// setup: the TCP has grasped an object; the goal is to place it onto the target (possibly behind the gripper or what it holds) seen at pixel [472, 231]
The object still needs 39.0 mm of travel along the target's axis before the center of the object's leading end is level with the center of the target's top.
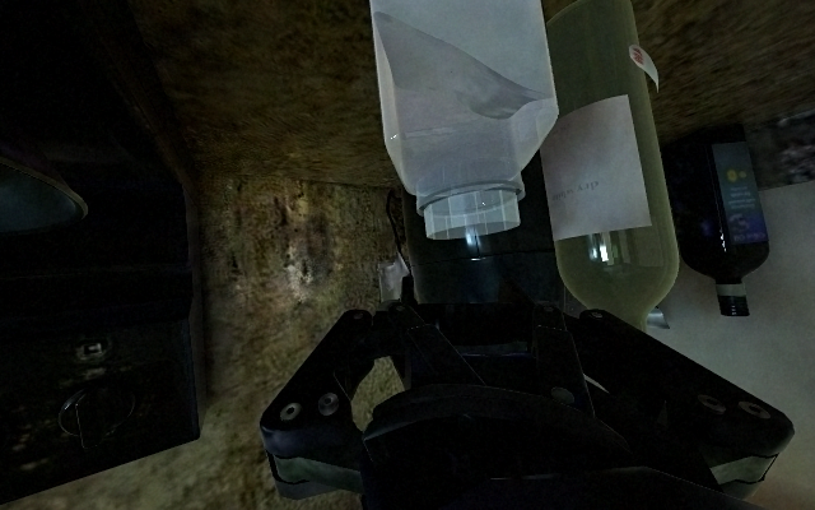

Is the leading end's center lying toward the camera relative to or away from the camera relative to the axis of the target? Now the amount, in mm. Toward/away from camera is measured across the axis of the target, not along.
Can't tell exactly from this view: somewhere between 1.0 mm away and 21.0 mm away. I'd look again from closer, or from another side.

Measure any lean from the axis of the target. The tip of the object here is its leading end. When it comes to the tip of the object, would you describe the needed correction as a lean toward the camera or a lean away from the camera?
Toward

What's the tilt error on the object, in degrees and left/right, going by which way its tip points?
4° right

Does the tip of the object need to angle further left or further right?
Further left

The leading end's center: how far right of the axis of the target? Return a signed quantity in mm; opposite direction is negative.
-10.8

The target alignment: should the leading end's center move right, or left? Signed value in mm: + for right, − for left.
10.8
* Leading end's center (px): (461, 303)
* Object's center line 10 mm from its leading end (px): (462, 321)
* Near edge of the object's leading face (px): (459, 302)
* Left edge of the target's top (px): (427, 237)
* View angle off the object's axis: 89°
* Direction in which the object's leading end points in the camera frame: [-0.01, -0.98, 0.20]
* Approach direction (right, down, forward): [-0.11, -0.99, 0.08]
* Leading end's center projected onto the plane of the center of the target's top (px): (452, 236)
